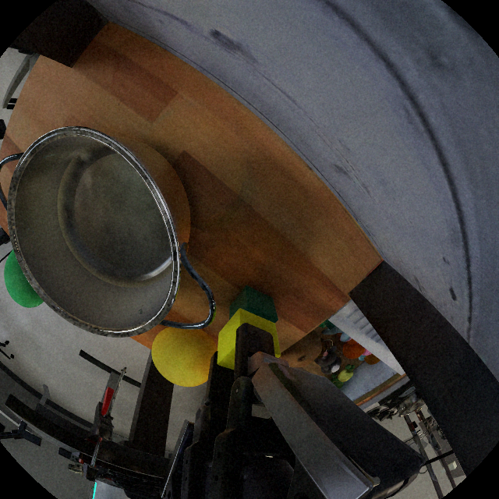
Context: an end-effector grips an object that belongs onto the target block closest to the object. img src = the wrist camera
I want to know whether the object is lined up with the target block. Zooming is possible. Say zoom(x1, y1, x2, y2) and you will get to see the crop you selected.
zoom(190, 230, 320, 360)
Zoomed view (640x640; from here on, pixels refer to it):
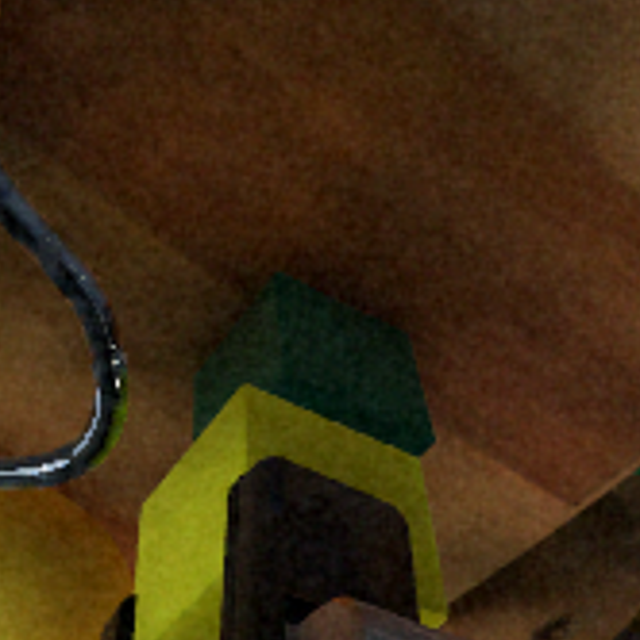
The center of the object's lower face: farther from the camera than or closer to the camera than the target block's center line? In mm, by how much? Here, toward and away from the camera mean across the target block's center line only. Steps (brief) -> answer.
Leading end at (278, 482), target block at (314, 468)
Gap along the axis ≈ 16.0 mm
Pushed straight on, it lands at (272, 408)
Its miss has a component of 63.5 px closer to the camera
Scale that way ≈ 4.45 px/mm
Offset = 63.5 / 4.45 = 14.3 mm
=> closer, 14.3 mm
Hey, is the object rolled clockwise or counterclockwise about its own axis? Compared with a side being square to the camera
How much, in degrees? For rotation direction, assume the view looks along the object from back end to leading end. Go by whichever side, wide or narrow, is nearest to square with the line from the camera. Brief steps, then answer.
Across its leading end, its midline runs from (188, 445) to (362, 515)
Square to the camera, that would run from (175, 485) to (381, 477)
So it's rolled about 34° clockwise
=> clockwise, 34°
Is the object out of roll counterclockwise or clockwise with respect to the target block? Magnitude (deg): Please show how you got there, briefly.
Across its leading end, its midline runs from (188, 445) to (362, 515)
Matched to the target block, that would run from (188, 444) to (362, 516)
So it's rolled about 0°
=> 0°
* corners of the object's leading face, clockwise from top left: (243, 377), (422, 455), (308, 569), (139, 504)
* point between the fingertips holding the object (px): (258, 574)
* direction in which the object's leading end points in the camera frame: [-0.04, -0.43, 0.90]
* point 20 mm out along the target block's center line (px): (325, 561)
